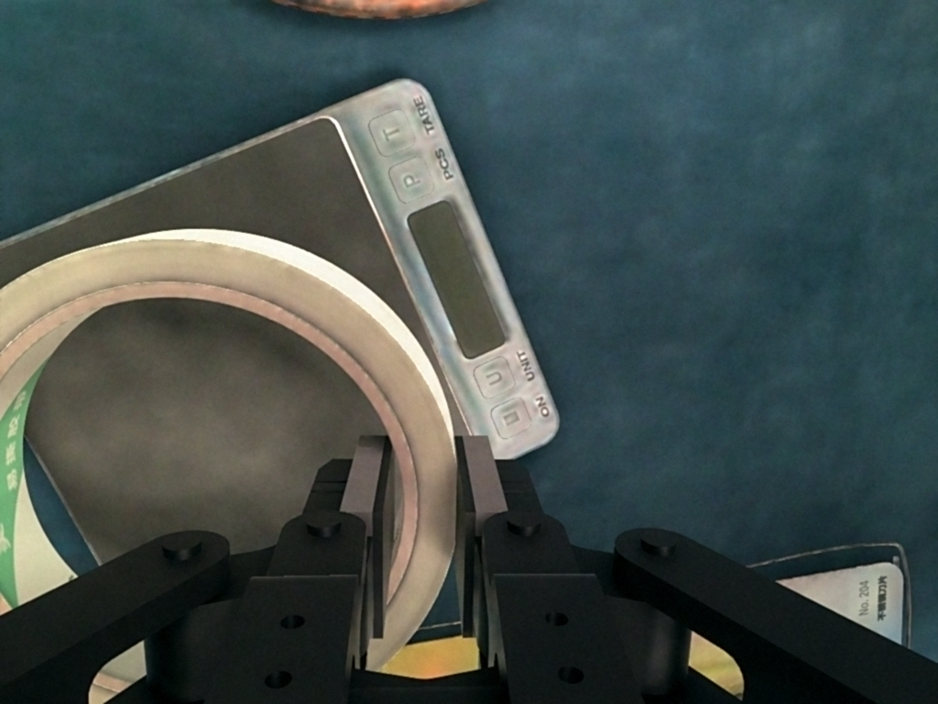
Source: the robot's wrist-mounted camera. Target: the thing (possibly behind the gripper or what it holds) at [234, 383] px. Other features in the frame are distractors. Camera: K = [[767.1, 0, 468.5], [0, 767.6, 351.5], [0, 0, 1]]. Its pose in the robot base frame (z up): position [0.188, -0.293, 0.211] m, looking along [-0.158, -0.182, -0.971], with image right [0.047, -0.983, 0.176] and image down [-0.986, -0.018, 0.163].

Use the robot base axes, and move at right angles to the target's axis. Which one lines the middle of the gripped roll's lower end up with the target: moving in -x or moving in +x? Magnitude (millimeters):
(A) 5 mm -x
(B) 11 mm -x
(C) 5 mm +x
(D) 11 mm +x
D
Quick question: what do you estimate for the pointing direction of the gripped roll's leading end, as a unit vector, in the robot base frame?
[0.08, -0.11, -0.99]
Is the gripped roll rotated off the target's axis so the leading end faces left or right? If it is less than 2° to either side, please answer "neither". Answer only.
right
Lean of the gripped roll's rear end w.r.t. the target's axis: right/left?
left
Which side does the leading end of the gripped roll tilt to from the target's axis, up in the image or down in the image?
up
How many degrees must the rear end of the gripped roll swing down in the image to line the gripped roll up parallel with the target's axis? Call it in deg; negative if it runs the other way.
-4
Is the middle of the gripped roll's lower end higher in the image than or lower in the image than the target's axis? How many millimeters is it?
lower, 11 mm
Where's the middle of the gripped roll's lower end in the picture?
(216, 465)
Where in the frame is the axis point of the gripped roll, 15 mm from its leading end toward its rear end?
(195, 496)
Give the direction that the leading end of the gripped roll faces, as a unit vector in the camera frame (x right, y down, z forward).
[-0.06, -0.23, 0.97]
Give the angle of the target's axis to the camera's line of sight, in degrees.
13°
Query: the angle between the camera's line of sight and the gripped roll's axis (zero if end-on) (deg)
26°
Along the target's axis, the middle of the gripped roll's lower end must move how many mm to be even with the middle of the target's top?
Unclear from nearly end-on: probably 28 to 48 mm. A side view would help.
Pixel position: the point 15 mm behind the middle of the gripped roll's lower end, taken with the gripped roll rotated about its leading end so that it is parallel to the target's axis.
(205, 490)
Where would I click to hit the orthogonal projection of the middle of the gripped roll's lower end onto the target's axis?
(215, 415)
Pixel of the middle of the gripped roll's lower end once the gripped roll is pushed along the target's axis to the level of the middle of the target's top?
(235, 426)
